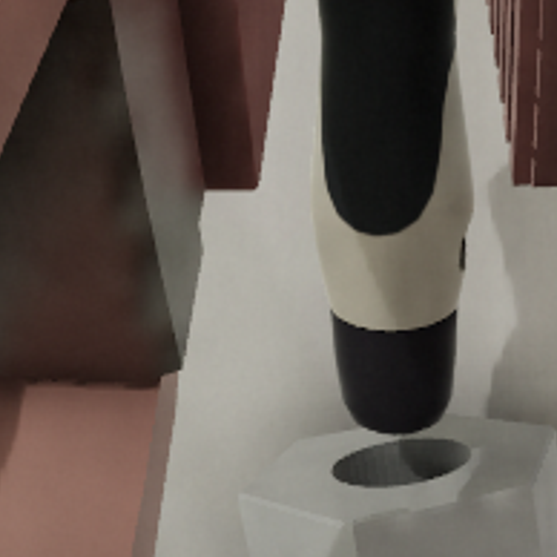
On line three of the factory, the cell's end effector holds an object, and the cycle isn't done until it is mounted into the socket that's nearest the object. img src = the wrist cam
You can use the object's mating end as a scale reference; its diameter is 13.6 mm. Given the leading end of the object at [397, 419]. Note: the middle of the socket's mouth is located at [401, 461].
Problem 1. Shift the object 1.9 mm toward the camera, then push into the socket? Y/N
No. That move goes the wrong way. Tilt the object's rear end 6.0 deg left and 16.0 deg away from the camera, pivoting on its leading end. Shift the object 1.9 mm away from the camera. Then slide it straight in.
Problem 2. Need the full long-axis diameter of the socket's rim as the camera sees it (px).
141 px
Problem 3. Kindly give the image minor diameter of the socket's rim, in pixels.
45 px
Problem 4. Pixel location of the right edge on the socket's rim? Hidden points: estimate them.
[473, 450]
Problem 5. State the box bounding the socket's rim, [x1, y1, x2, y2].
[331, 438, 471, 487]
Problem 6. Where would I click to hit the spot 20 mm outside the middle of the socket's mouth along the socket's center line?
[375, 292]
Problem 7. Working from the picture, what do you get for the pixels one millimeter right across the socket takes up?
9.0
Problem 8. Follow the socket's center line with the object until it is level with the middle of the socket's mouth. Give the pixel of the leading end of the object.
[404, 466]
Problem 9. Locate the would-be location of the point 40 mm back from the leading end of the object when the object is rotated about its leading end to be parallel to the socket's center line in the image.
[344, 61]
